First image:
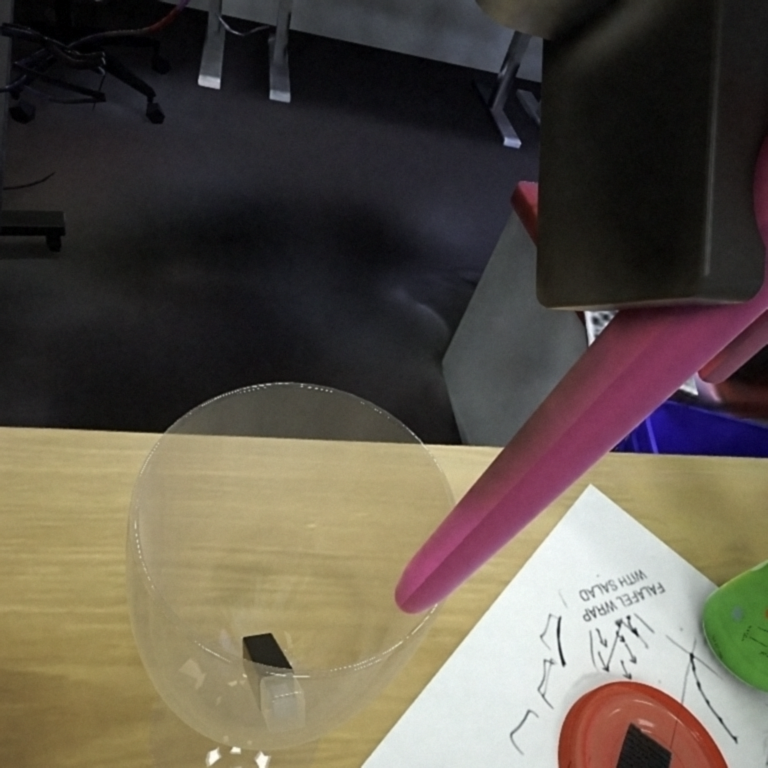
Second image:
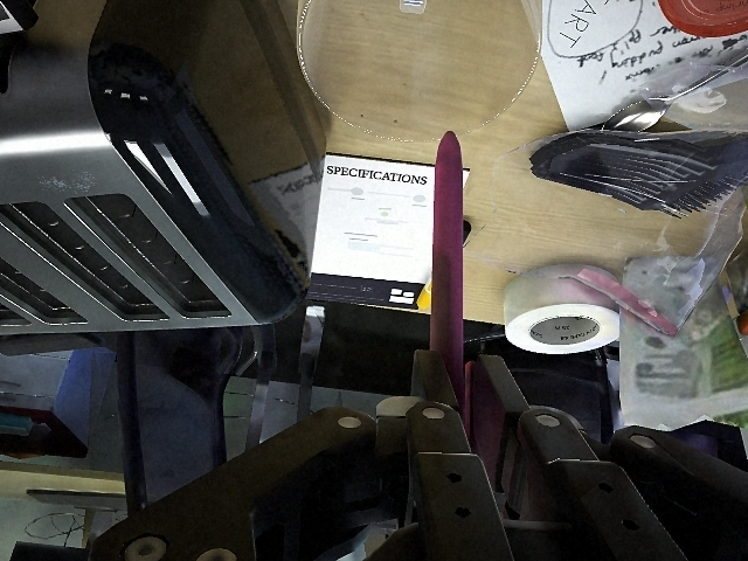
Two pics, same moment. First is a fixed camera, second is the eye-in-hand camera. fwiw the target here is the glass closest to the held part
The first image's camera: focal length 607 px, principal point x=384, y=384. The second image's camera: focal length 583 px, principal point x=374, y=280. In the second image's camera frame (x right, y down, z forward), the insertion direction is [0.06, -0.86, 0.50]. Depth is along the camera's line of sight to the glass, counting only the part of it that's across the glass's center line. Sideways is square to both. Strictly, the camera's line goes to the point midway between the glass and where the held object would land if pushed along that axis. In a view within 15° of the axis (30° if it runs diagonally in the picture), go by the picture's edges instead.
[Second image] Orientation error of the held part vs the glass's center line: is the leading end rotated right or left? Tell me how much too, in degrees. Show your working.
Leading end at x=449, y=131
50 mm back along its center line: x=448, y=253
If it were straight, that would be at x=451, y=246
The difference has a component of 2.5 px left
At about 3.11 px/mm, that's 2.5 / 3.11 = 0.8 mm
Its rear end leans asin(0.8 / 50) = 1° that way, so its leading end points right
Answer: 1° right
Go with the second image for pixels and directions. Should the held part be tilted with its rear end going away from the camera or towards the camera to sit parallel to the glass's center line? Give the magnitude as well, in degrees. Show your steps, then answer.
Leading end at x=449, y=131
50 mm back along its center line: x=448, y=253
If it were straight, that would be at x=451, y=246
The difference has a component of 7.5 px away from the camera
At about 1.71 px/mm, that's 7.5 / 1.71 = 4.4 mm
Its rear end leans asin(4.4 / 50) = 5° that way, so its leading end points towards the camera
Answer: 5° towards
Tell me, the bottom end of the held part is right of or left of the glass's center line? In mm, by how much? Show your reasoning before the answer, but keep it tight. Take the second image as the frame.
Leading end at x=449, y=131, glass at x=417, y=57
Gap along the axis ≈ 2.7 mm
Pushed straight in, it lands at x=449, y=126
Its miss has a component of 33.2 px right
Scale that way ≈ 2.92 px/mm
Offset = 33.2 / 2.92 = 11.4 mm
Answer: 11.4 mm right
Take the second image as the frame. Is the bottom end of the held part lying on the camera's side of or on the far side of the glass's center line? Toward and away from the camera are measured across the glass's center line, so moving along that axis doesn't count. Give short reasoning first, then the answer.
The second image: leading end at x=449, y=131, glass at x=417, y=57
The first image: leading end at x=403, y=606, glass at x=306, y=504
Let g be the gap along the axis, d the offset away from the second image's camera, and s the offset to the right in the second image
s ≈ 11.4 mm
In the second image it looks 25.1 mm out along the axis: 0.62 g + 0.78 d - 0.04 s = 25.1
In the first image it looks -14.6 mm out along the axis: 0.53 g - 0.7 d + 0.47 s = -14.6
Solving: g = 2.7 mm, d = 30.6 mm
Answer: Far side
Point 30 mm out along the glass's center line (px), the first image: x=330, y=427
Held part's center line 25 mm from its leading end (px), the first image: x=443, y=564
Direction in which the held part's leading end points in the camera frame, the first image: [-0.27, 0.59, 0.76]
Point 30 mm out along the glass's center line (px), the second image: x=415, y=125
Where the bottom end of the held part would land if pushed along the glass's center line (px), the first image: x=399, y=611
